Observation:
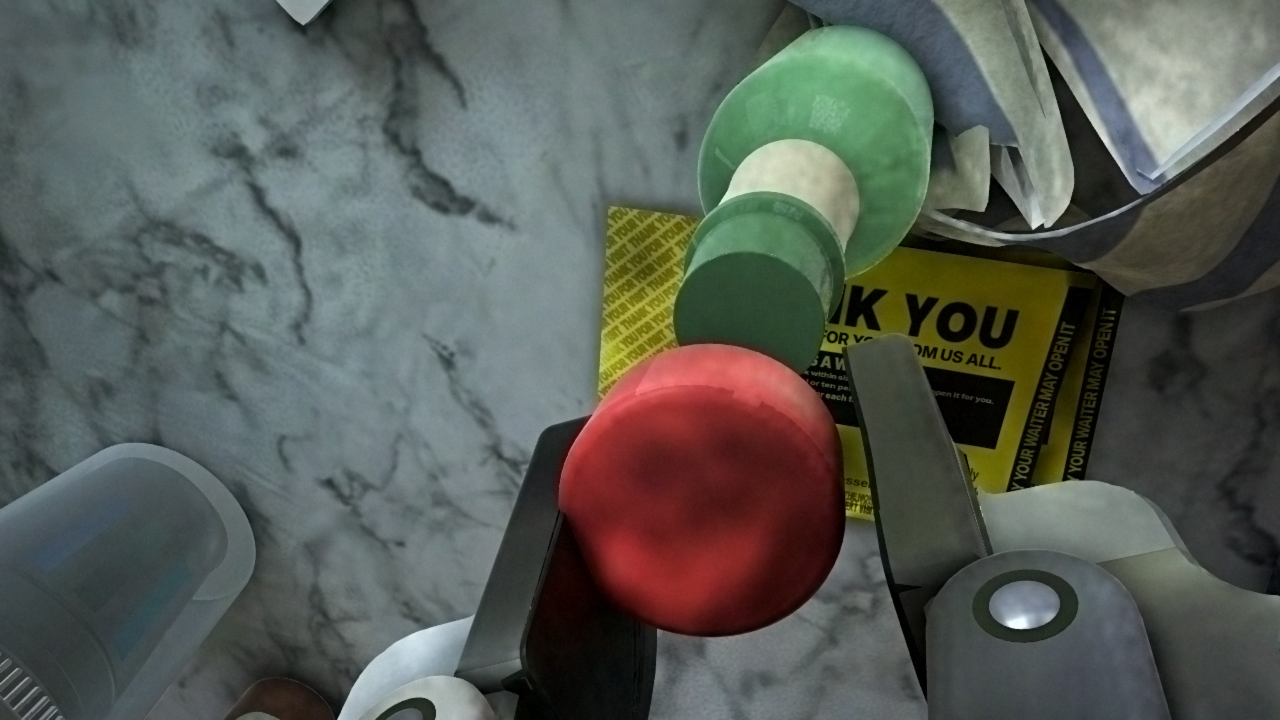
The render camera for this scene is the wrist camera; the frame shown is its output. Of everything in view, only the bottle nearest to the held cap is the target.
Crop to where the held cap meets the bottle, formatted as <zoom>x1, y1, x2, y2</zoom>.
<zoom>360, 200, 880, 720</zoom>
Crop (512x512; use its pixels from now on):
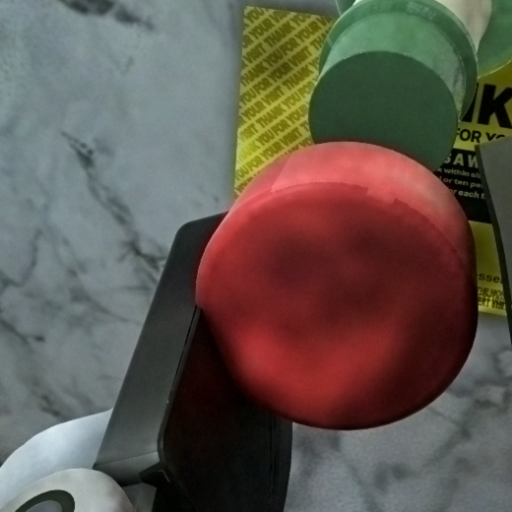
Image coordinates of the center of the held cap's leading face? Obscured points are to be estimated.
[347, 258]
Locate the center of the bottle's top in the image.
[381, 122]
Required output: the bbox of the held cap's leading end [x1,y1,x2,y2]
[225, 141, 475, 367]
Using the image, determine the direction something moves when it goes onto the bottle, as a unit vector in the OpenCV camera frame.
[0.21, -0.43, 0.88]
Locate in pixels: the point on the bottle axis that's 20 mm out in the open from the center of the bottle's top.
[362, 188]
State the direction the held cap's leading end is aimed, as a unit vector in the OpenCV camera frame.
[0.18, -0.30, 0.94]
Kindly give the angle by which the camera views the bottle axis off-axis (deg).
23.9
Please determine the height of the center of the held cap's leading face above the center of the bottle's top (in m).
0.036
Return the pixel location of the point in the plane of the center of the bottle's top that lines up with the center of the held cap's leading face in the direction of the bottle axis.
[384, 123]
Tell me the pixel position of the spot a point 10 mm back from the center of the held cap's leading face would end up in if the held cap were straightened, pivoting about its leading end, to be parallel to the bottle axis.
[332, 313]
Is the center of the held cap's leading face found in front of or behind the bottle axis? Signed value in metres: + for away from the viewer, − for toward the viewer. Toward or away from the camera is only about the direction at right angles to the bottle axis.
0.000
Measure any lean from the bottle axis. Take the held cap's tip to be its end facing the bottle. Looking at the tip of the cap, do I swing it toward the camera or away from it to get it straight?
Toward
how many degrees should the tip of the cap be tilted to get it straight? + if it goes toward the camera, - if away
+7.9°
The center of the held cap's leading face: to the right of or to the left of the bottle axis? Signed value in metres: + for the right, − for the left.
0.000
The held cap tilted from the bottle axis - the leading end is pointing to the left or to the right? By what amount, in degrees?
0.0°
